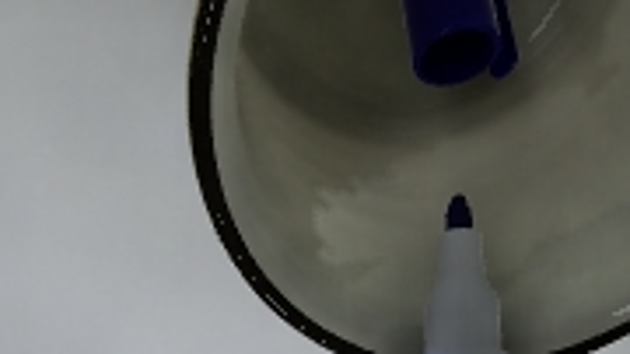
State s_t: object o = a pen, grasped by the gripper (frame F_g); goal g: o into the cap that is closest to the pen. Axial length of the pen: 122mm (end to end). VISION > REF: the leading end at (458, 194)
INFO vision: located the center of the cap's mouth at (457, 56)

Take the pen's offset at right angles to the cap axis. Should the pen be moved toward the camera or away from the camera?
away from the camera

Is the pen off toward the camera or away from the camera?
toward the camera

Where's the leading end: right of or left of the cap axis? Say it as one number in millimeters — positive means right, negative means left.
-4.2

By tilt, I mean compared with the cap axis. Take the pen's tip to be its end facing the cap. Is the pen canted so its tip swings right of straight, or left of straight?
Right

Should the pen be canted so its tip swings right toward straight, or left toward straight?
Left
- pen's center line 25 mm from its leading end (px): (463, 339)
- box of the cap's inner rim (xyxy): [419, 29, 494, 82]
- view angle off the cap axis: 55°
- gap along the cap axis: 26.9 mm
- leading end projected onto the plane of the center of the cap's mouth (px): (430, 50)
